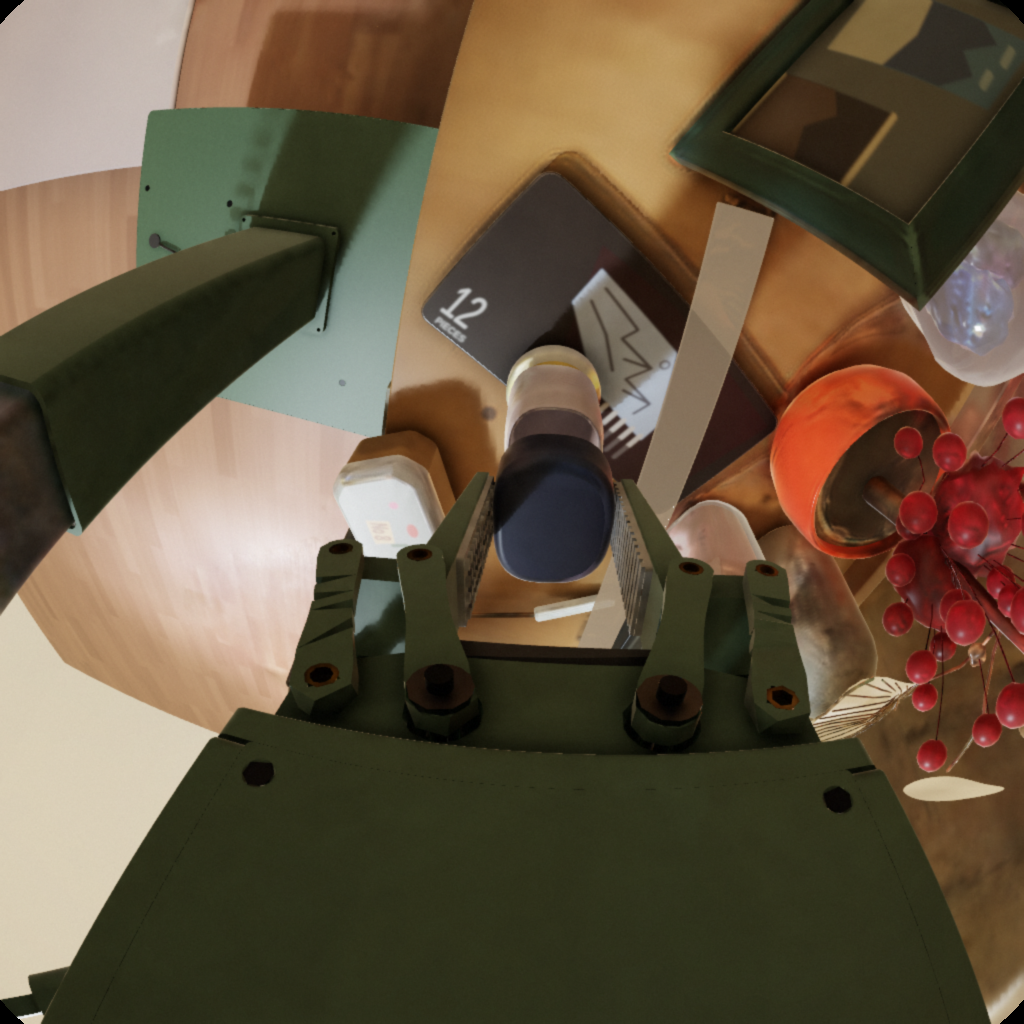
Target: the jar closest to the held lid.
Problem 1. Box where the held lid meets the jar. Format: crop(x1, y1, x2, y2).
crop(420, 380, 670, 630)
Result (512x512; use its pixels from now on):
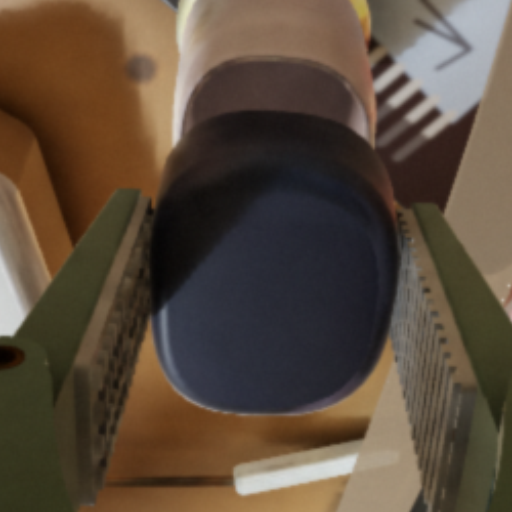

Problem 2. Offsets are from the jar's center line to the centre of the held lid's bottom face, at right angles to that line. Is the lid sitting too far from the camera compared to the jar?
Yes

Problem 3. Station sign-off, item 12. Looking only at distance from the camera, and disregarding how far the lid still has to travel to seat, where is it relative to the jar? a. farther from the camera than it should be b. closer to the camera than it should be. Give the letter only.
a
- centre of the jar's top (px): (274, 173)
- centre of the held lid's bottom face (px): (273, 248)
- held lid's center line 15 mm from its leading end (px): (273, 300)
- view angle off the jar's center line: 33°
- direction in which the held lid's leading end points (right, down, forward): [0.07, -0.63, 0.77]
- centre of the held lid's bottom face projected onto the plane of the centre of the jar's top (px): (273, 190)
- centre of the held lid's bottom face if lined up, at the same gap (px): (275, 230)
